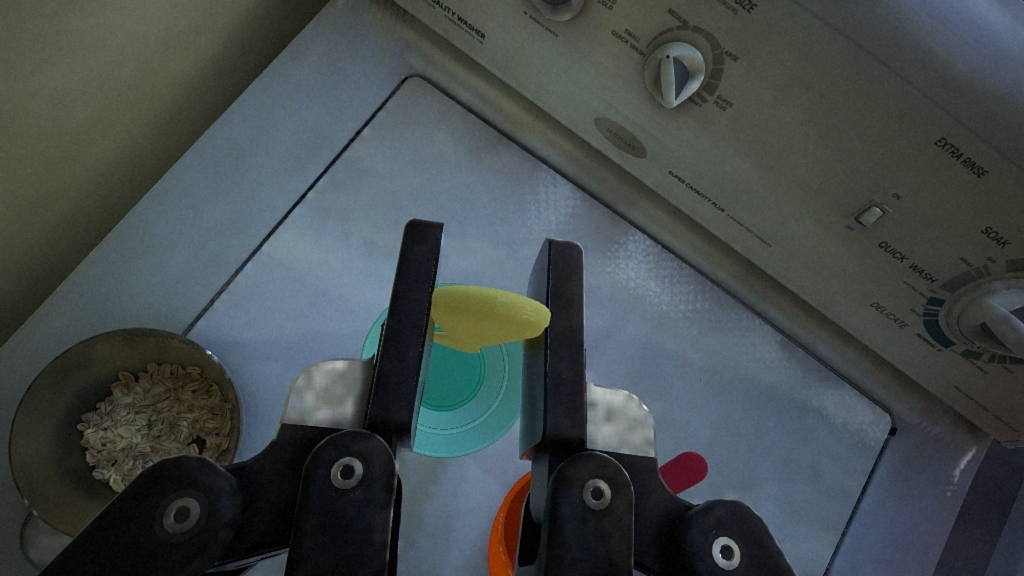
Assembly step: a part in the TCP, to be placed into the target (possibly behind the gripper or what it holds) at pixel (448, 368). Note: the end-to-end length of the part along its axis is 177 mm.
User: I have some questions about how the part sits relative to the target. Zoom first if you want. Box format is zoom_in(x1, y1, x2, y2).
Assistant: zoom_in(290, 200, 630, 540)
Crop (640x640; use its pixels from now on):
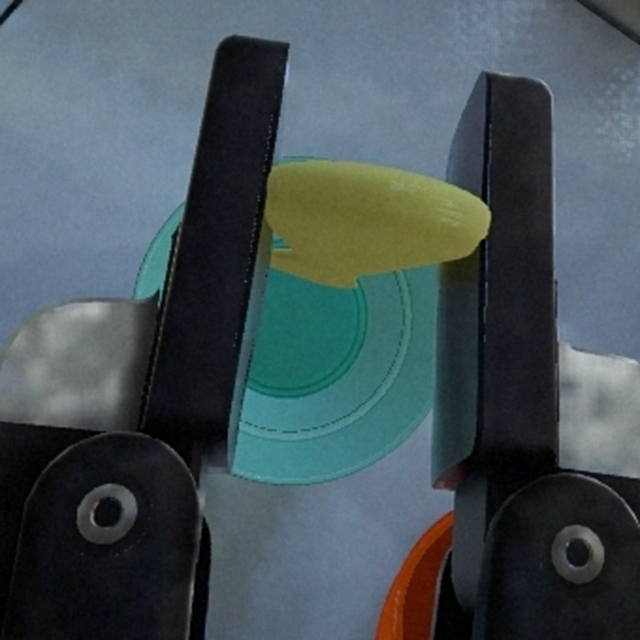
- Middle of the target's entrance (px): (298, 316)
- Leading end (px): (333, 285)
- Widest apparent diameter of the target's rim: 322 px
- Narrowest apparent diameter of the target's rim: 312 px
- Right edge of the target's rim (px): (453, 316)
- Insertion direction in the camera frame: [-0.15, 0.16, 0.98]
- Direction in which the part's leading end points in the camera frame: [-0.13, 0.16, 0.98]
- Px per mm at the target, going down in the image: 3.8
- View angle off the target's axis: 1°
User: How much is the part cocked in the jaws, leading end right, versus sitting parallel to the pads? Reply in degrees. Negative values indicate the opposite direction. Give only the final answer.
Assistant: 0
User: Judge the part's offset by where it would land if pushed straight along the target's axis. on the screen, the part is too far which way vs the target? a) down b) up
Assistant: b
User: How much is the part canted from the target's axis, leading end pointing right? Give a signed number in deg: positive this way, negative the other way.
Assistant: 1
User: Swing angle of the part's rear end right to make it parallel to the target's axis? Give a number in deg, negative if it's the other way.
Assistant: 1
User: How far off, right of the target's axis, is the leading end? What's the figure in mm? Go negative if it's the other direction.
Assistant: 8.6
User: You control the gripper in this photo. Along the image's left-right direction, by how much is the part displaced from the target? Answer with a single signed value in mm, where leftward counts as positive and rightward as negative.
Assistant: -8.6 mm
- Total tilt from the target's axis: 1°
